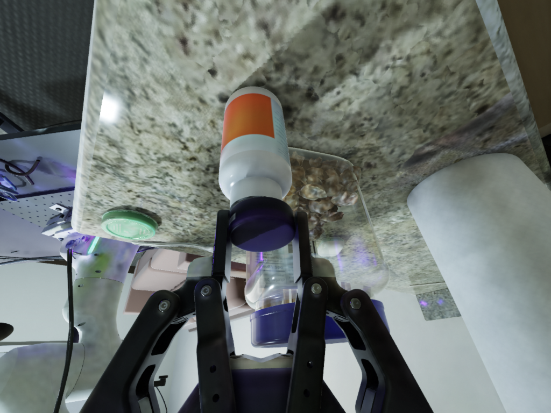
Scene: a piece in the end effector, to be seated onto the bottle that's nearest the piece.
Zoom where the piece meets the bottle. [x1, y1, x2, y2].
[200, 150, 310, 260]
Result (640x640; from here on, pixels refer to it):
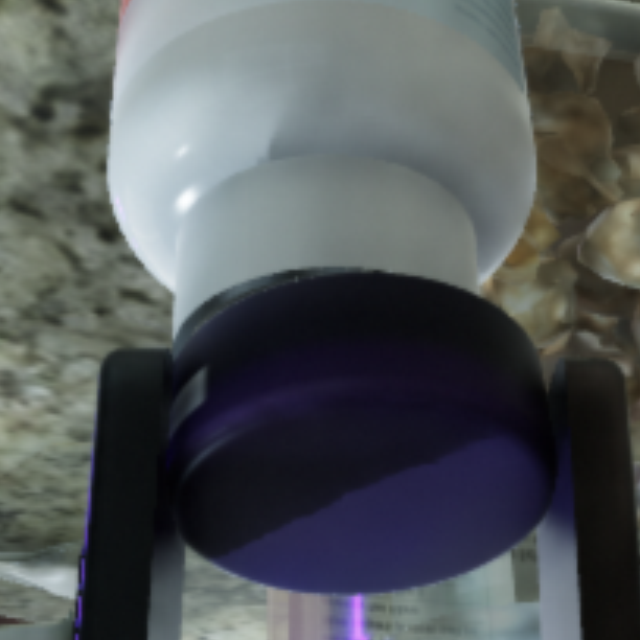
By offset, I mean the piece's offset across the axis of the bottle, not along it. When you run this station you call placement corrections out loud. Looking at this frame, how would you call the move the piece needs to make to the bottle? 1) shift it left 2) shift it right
1
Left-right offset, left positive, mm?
-2.8 mm
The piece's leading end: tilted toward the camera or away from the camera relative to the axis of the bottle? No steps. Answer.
Away
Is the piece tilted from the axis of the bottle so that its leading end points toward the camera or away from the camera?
Away
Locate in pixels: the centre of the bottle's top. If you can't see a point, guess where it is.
(330, 358)
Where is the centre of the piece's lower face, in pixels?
(357, 390)
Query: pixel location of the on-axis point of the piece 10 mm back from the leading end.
(361, 469)
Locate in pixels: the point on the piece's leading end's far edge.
(359, 489)
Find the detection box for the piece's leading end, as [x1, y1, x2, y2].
[169, 268, 541, 488]
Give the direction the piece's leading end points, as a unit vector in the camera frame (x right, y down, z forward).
[-0.08, -0.78, 0.62]
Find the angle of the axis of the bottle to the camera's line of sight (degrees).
58°
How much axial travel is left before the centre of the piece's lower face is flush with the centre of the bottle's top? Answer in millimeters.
4.2 mm
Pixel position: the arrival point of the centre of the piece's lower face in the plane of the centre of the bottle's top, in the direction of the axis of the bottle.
(356, 357)
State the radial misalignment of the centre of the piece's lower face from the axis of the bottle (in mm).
2.8 mm
